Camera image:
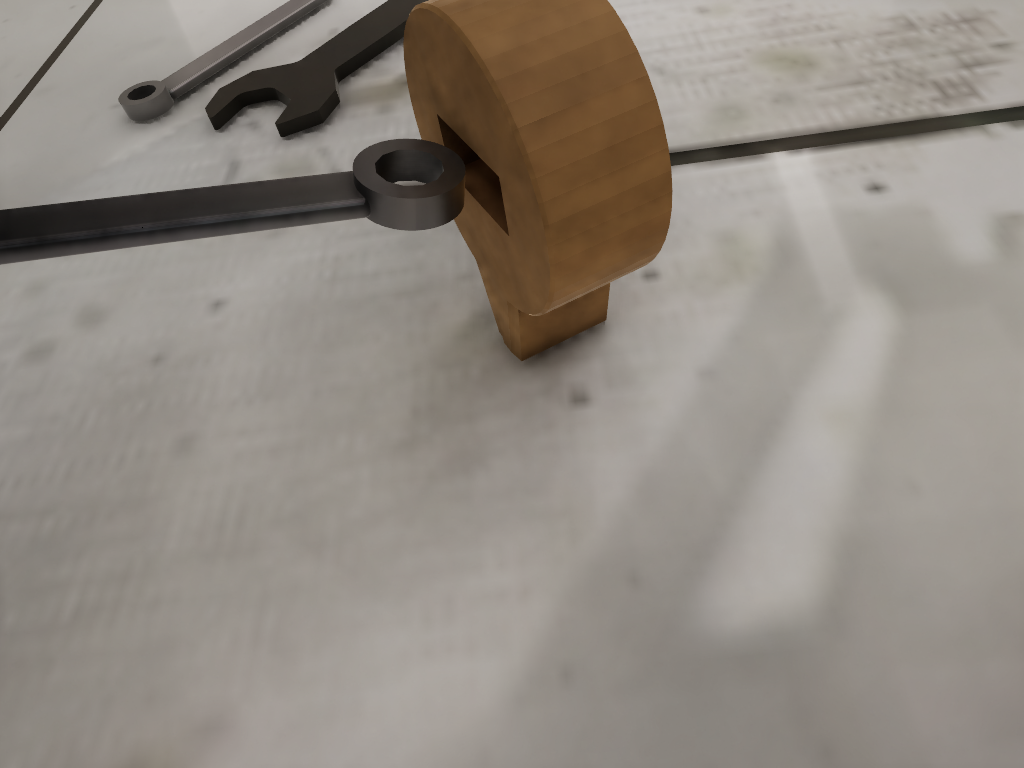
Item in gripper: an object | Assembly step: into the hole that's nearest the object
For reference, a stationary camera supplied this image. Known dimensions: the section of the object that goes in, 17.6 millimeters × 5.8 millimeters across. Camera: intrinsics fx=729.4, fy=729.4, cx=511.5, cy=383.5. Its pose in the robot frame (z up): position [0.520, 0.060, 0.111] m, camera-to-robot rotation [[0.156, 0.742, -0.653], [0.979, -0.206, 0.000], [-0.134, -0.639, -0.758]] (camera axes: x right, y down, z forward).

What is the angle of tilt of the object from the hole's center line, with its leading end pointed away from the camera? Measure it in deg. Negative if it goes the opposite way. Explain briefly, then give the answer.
If it were straight, the object would be seen about 75° from end-on
It's seen about 74° from end-on
Its tail end leans 75 - 74 = 1° nearer to the camera, so its leading end points further from the camera
Answer: 1
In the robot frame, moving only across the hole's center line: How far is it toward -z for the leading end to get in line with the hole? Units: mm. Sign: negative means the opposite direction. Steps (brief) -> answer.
Move toward the bottom of the picture ≈ 0.2 mm, along [0.53, 0.18, -0.82]
Move further from the camera ≈ -0.2 mm, along [-0.78, -0.27, -0.57]
z: 0.2 × -0.82 + -0.2 × -0.57 = -0.1 mm
Answer: 0.1
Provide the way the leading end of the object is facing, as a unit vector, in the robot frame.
[-0.19, 0.96, -0.21]
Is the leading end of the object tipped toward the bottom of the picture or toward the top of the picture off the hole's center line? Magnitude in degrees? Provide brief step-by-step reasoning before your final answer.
Leading end at x=462, y=176
50 mm back along its center line: x=131, y=218
If it were straight, that would be at x=165, y=302
The difference has a component of 90.6 px toward the top of the picture
At about 7.22 px/mm, that's 90.6 / 7.22 = 12.5 mm
Its tail end leans asin(12.5 / 50) = 14° that way, so its leading end points toward the bottom of the picture
Answer: 14° down
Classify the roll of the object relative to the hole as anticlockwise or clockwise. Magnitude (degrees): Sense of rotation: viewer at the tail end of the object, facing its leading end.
3° clockwise
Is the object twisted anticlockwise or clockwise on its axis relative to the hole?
clockwise
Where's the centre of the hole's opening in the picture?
x=472, y=173
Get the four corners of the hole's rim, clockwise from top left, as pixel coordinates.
x=436, y=113, x=499, y=176, x=509, y=236, x=450, y=171
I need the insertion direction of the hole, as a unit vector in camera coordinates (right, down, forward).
[0.88, -0.43, 0.21]
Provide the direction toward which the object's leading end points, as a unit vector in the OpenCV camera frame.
[0.94, -0.20, 0.29]
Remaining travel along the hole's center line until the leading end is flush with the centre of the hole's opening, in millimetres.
1.7 mm
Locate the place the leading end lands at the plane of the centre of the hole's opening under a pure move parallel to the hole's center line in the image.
x=471, y=173
